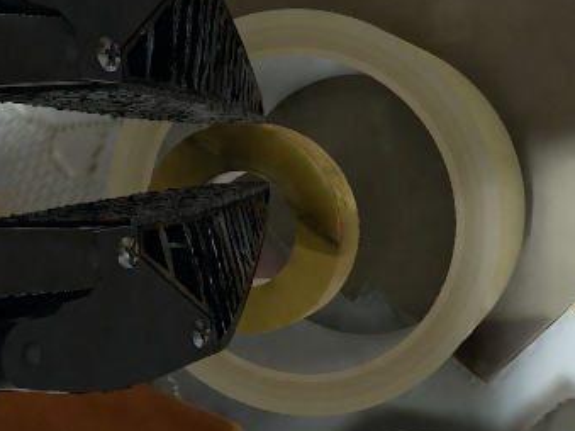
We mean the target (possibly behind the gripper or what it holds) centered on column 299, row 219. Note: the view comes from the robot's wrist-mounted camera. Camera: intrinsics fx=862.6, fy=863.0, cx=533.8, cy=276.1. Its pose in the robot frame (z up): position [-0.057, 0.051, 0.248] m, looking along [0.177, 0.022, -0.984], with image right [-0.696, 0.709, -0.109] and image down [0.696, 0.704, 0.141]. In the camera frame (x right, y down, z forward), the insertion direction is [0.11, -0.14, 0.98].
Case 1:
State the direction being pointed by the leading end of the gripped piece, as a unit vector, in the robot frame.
[-0.04, 0.03, -1.00]

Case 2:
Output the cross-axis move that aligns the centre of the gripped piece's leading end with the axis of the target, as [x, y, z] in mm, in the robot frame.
[-5.7, 4.2, 0.0]

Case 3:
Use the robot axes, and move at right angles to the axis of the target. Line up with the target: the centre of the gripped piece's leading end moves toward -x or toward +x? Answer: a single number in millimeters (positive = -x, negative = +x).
5.7

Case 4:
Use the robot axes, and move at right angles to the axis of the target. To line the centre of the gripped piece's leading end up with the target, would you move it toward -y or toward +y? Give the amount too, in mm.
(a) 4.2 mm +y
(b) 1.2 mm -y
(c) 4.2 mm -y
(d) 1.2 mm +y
a

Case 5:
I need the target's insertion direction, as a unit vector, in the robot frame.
[0.00, 0.00, -1.00]

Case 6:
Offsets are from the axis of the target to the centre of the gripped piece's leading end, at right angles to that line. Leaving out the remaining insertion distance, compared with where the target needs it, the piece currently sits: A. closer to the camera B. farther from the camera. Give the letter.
B

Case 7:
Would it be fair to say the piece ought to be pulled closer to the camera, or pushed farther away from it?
pulled
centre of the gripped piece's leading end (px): [264, 225]
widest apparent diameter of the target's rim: 323 px
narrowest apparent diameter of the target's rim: 301 px
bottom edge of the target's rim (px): [334, 373]
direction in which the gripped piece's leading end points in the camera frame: [0.16, -0.15, 0.98]
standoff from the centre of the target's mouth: 4.1 mm
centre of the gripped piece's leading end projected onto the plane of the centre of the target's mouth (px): [271, 223]
